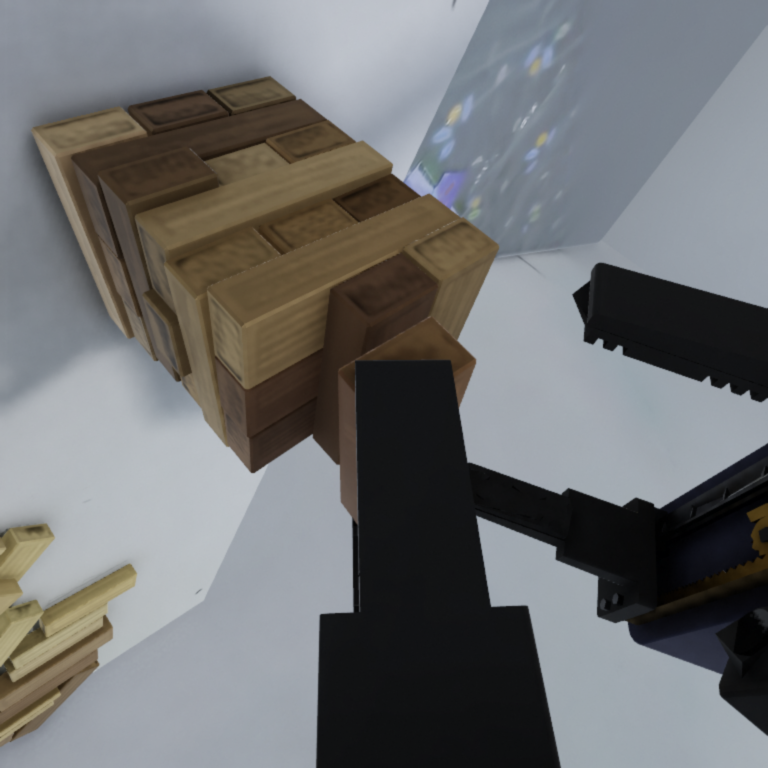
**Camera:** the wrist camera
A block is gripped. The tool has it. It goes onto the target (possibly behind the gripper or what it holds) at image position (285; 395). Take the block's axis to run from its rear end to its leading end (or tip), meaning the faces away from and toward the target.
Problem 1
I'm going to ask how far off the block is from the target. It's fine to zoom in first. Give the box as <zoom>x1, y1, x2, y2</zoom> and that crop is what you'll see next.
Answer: <zoom>170, 200, 510, 540</zoom>
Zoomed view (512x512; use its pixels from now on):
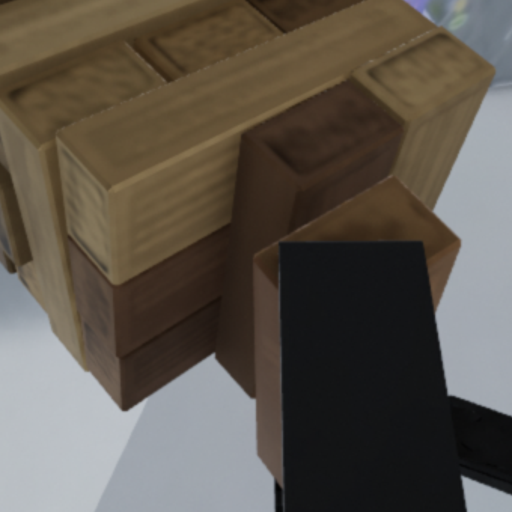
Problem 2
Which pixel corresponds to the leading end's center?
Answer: [310, 339]
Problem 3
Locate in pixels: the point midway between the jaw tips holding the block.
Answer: [328, 394]
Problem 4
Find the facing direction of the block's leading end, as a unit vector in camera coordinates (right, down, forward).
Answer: [-0.61, -0.69, 0.39]
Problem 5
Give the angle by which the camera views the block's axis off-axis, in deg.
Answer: 70°
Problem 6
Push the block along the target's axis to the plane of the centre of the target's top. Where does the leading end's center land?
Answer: [218, 244]
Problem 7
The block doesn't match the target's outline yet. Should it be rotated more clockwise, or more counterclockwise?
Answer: It should be rotated more clockwise.
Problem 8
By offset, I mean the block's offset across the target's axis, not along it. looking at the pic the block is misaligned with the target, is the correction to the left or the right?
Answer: to the left
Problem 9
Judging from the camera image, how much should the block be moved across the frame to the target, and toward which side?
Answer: 11.2 mm toward the left
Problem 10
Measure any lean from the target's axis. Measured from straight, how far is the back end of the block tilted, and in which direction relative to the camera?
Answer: 4°, toward the camera
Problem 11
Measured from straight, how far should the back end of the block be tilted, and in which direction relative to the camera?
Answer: 4°, away from the camera
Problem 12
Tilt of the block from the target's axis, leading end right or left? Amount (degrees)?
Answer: Right, 4°
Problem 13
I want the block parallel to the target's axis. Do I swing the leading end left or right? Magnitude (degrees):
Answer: Left, 4°
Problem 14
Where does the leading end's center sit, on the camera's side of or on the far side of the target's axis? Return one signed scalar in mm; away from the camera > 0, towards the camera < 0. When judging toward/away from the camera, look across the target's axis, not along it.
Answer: -2.7
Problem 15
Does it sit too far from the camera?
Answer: No.
